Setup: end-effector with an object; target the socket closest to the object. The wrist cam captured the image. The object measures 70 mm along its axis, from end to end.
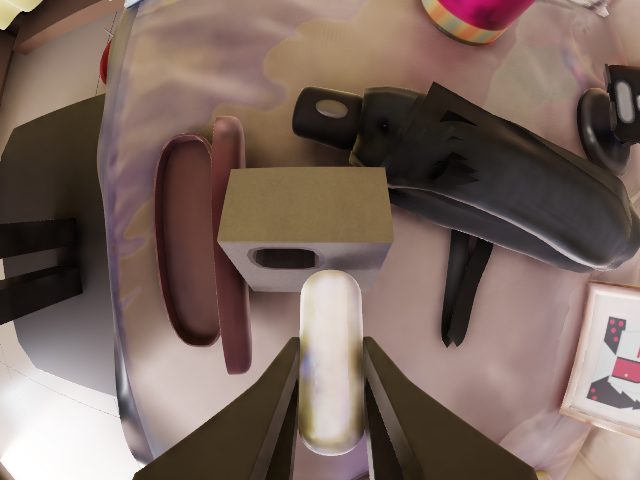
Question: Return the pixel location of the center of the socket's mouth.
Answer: (286, 259)
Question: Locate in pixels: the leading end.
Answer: (330, 272)
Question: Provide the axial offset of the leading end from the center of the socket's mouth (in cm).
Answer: 0.29
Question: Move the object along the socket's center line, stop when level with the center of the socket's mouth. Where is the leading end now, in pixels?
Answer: (330, 265)
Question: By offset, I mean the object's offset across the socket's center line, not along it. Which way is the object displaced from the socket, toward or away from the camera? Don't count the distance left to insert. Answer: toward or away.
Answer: away
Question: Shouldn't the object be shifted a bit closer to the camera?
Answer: Yes
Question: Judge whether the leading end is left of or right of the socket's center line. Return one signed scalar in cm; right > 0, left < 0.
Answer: 1.76
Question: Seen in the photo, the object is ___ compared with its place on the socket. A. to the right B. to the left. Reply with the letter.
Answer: A
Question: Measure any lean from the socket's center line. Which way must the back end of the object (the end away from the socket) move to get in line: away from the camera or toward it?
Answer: Away from the camera
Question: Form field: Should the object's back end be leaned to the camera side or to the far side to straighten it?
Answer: The back end should be leaned 1.9° to the far side.
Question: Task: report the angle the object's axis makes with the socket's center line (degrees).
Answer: 1.9
